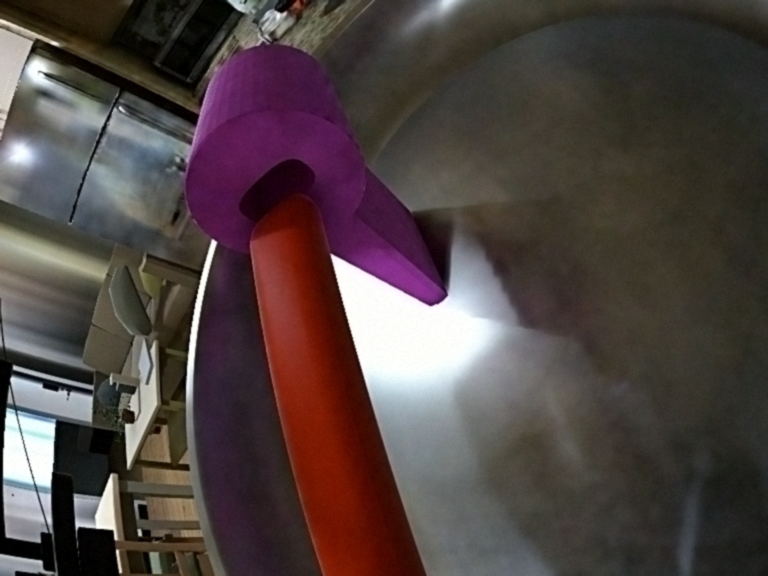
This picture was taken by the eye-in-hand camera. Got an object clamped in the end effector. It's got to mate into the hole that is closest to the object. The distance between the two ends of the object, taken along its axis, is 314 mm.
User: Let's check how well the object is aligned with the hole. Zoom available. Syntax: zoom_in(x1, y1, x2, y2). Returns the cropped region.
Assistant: zoom_in(140, 60, 450, 370)
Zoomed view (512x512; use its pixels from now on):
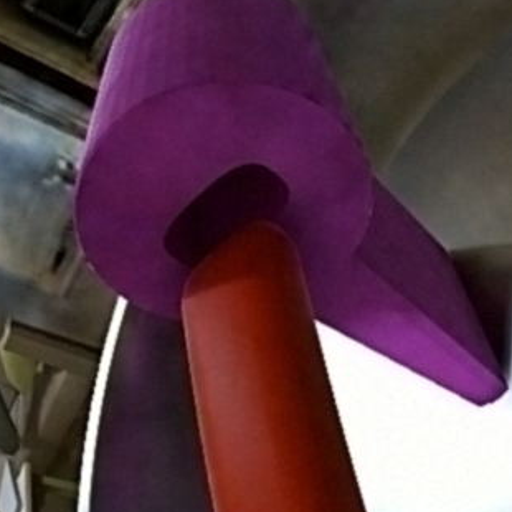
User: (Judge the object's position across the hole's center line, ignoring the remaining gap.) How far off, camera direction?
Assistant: 4.6 mm too far from the camera.
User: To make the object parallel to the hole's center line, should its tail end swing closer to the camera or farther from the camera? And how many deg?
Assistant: 2° closer
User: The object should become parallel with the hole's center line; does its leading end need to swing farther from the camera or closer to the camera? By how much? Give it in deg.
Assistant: 2° farther
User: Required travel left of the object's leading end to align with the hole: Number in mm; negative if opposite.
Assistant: 0.6
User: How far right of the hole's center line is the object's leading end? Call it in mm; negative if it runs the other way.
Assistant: 0.6
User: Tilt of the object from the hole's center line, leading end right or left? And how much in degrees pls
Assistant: 2° left
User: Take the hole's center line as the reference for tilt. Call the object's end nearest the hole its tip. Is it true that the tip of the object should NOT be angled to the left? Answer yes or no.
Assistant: yes
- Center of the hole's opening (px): (225, 219)
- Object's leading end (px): (232, 248)
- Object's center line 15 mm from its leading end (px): (248, 334)
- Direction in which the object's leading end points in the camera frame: [-0.30, -0.79, 0.54]
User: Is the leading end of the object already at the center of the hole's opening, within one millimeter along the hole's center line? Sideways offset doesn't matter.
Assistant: Yes
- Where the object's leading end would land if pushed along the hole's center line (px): (232, 246)
